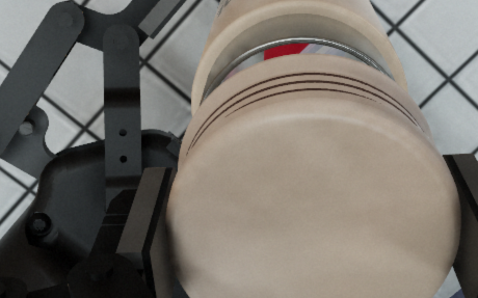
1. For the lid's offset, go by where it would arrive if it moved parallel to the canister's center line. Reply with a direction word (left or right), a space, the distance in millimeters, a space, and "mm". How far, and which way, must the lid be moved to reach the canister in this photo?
left 1 mm
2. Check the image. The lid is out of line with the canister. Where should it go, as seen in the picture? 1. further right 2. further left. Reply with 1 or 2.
2
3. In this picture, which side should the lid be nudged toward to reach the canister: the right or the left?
It should be nudged toward the left.
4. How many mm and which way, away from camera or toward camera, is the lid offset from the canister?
4 mm away from the camera.
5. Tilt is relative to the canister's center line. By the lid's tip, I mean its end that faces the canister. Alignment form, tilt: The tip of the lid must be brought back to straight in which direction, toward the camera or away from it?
The tip must be brought back 3° away from the camera.
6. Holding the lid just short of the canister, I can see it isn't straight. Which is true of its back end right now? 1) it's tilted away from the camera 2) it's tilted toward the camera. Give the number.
1
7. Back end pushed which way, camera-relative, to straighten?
Toward the camera.
